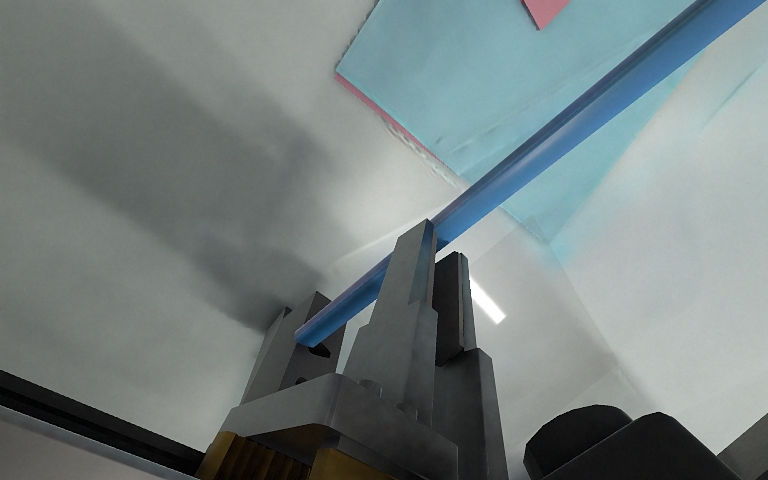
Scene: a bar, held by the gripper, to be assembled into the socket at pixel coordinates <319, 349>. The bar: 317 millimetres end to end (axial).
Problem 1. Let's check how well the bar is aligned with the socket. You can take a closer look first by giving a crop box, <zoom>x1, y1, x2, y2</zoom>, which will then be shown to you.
<zoom>260, 270, 370, 380</zoom>
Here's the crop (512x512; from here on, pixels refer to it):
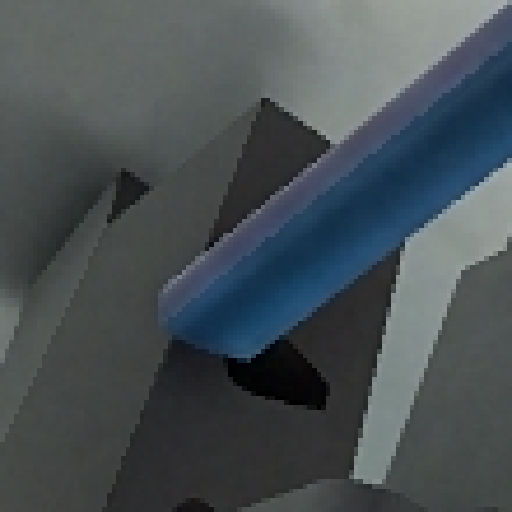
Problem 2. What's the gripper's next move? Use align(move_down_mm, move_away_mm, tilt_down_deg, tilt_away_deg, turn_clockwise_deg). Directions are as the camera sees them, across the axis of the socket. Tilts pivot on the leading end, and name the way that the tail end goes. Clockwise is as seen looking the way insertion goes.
align(9.1, 7.8, 2, -5, 0)
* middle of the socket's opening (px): [278, 368]
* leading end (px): [206, 324]
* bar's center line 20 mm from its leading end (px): [317, 236]
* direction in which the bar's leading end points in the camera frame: [-0.71, 0.61, 0.35]
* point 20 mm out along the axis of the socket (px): [383, 298]
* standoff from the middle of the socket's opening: 2 mm
